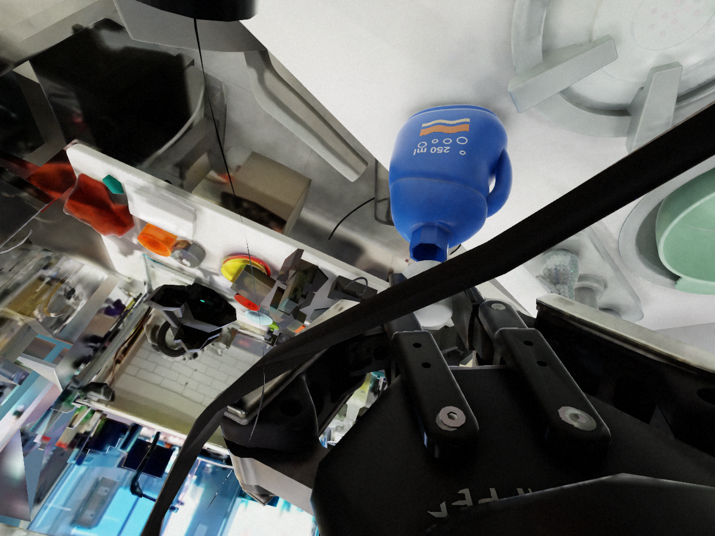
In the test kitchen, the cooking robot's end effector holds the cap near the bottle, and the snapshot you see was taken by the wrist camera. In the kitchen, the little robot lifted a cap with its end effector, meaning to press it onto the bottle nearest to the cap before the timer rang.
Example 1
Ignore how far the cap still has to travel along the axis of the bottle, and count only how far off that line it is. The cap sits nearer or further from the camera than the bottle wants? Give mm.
Further, 4.1 mm.

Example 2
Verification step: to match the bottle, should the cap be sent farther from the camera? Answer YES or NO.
NO

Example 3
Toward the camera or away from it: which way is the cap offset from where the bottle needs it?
Away

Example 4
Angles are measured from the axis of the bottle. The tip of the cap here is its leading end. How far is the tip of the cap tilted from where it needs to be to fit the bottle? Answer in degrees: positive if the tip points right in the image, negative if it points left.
-14°

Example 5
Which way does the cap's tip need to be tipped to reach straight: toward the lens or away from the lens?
Toward the lens, by 4°.
